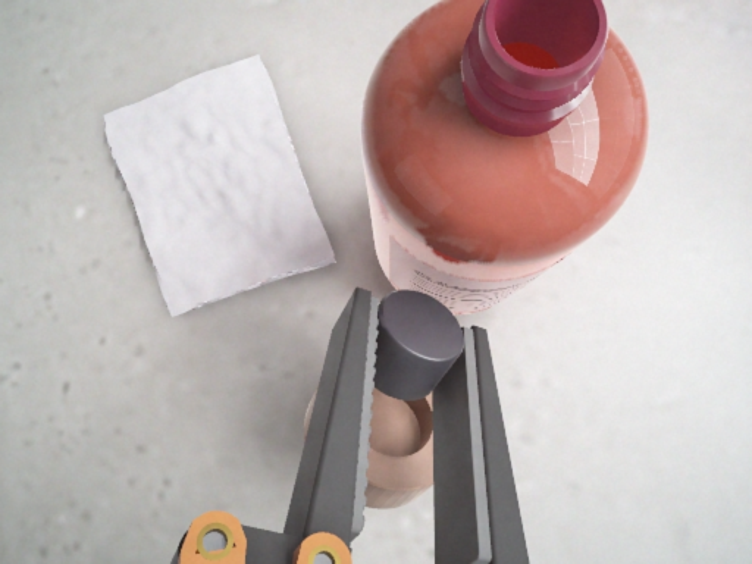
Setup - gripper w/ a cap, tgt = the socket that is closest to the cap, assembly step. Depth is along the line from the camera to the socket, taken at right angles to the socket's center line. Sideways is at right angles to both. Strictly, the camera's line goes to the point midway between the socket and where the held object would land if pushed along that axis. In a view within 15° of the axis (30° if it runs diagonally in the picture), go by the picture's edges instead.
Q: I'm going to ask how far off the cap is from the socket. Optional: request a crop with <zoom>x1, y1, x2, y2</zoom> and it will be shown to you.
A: <zoom>280, 290, 500, 510</zoom>
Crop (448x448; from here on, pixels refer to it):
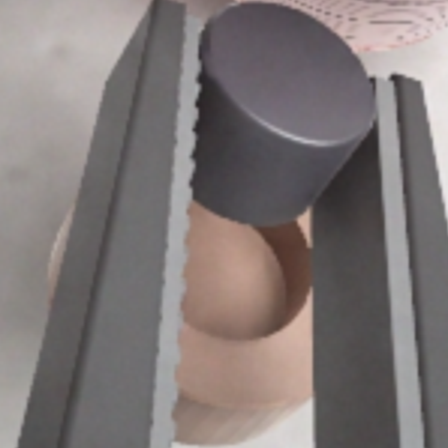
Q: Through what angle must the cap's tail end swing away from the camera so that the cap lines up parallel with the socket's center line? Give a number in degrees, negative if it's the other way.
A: -8
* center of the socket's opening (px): [226, 251]
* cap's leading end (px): [236, 151]
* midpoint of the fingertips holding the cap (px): [261, 96]
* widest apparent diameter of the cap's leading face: 183 px
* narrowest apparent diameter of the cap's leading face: 126 px
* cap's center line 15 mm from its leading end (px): [281, 84]
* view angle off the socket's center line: 34°
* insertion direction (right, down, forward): [-0.32, 0.62, 0.71]
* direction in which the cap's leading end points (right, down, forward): [-0.39, 0.69, 0.61]
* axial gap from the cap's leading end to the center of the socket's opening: 26.1 mm
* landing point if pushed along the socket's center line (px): [179, 236]
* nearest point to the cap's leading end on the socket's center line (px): [288, 168]
